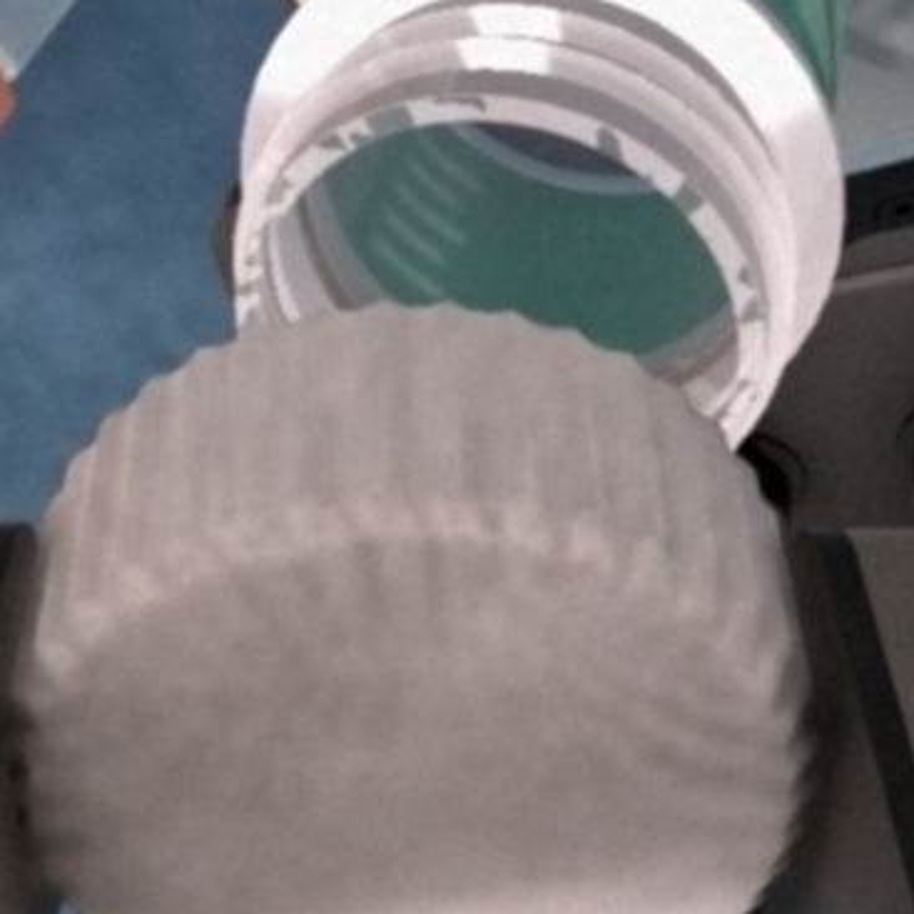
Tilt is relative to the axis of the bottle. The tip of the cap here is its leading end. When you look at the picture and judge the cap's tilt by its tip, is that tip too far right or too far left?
The tip is too far left.

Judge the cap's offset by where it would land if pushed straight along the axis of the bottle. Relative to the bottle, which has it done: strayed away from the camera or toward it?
away

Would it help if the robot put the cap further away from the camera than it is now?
No

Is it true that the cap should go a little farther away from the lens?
No
